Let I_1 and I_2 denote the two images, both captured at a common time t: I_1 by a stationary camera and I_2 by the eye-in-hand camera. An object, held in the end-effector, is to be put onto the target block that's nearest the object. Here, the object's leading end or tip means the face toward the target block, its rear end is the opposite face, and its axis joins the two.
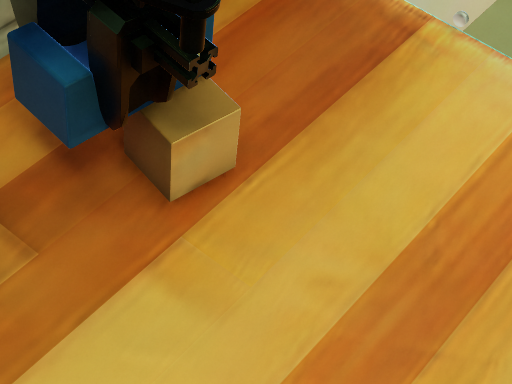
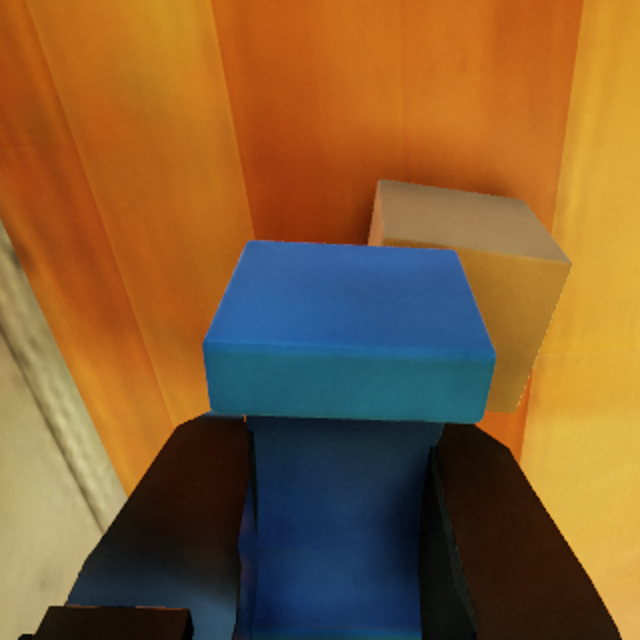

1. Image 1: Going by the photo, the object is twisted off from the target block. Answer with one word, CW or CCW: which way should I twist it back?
CW
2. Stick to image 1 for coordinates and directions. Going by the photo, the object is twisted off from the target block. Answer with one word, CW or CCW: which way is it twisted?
CCW
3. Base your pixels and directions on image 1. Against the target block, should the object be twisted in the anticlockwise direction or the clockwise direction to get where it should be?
clockwise
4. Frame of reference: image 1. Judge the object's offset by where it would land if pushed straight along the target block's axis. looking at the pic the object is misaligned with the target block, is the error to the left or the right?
to the left
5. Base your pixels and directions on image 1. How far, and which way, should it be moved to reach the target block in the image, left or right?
22 mm right
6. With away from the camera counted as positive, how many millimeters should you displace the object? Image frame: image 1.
-4 mm
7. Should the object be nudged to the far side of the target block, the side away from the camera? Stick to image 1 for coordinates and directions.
No
